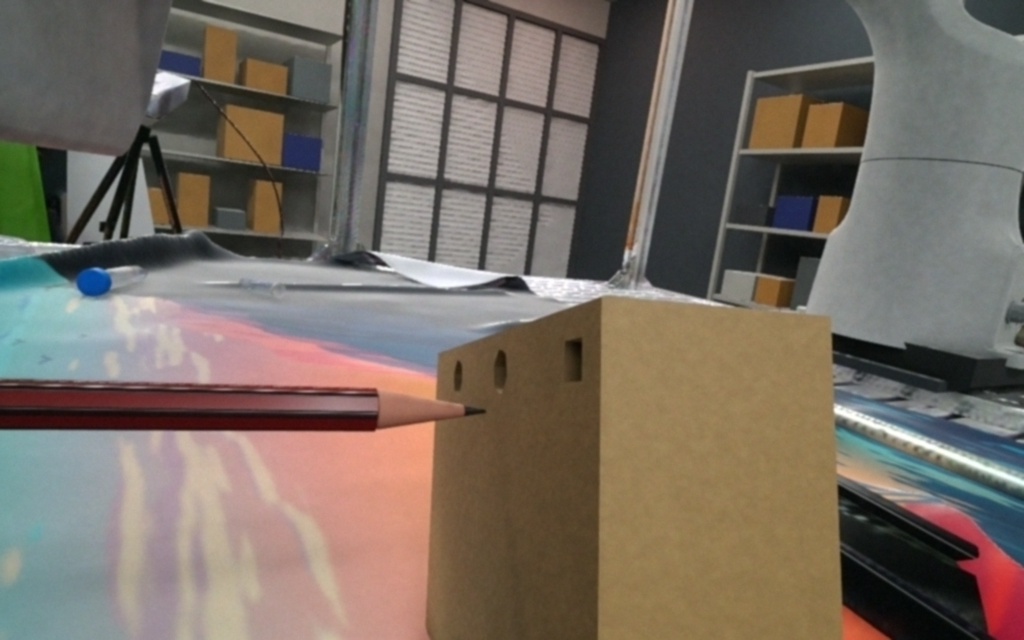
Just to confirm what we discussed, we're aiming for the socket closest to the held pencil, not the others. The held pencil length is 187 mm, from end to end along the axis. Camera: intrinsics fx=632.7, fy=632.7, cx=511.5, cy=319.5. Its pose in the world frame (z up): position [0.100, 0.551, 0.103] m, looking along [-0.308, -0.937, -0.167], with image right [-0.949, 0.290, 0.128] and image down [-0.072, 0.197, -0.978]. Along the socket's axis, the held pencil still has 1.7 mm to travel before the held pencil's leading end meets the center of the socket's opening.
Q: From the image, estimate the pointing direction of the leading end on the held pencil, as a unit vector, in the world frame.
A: [-1.00, 0.00, 0.01]
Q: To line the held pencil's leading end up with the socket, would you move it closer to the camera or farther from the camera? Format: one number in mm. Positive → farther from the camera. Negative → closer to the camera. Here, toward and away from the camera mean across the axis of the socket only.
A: -1.8
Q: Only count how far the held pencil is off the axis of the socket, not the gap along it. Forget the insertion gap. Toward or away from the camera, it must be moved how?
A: Toward the camera
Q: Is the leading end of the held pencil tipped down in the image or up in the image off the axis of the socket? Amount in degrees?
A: Up, 1 deg
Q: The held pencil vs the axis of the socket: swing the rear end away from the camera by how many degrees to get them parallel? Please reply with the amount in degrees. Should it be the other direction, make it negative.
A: 0
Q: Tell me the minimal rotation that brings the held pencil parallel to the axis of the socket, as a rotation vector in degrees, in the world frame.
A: [0, -1, 0]
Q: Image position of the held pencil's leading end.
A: [486, 411]
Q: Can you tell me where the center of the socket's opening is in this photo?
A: [500, 371]
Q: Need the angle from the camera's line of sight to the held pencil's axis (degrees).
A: 74 deg
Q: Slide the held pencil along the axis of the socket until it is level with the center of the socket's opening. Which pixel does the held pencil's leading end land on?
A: [495, 411]
